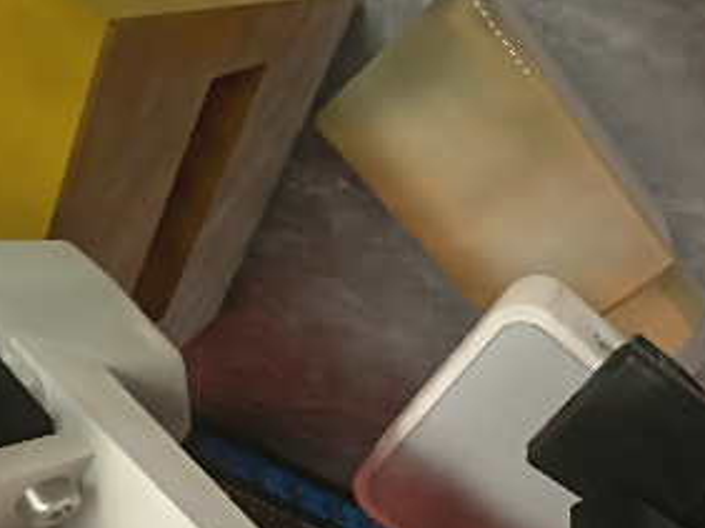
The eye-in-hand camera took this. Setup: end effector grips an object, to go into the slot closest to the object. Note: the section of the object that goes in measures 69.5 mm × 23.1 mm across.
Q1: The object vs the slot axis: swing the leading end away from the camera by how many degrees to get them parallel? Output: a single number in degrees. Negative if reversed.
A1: -2

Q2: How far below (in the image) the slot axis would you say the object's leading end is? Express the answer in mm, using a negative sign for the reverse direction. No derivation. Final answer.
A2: 2.6

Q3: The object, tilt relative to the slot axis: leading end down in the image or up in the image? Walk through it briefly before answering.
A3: Leading end at [433, 379]
20 mm back along its center line: [499, 432]
If it were straight, that would be at [505, 422]
The difference has a component of 11.9 px down in the image
At about 4.22 px/mm, that's 11.9 / 4.22 = 2.8 mm
Its rear end leans asin(2.8 / 20) = 8° that way, so its leading end points up in the image
=> up

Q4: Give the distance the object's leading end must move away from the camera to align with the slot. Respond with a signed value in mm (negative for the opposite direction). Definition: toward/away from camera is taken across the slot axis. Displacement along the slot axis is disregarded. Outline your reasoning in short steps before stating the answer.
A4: Leading end at [433, 379], slot at [184, 218]
Gap along the axis ≈ 63.9 mm
Pushed straight in, it lands at [172, 225]
Its miss has a component of 6.3 px closer to the camera
Scale that way ≈ 1.46 px/mm
Offset = 6.3 / 1.46 = 4.3 mm
=> 4.3
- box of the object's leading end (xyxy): [346, 271, 522, 483]
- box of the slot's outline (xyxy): [105, 61, 269, 364]
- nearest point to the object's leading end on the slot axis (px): [437, 368]
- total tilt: 8 degrees
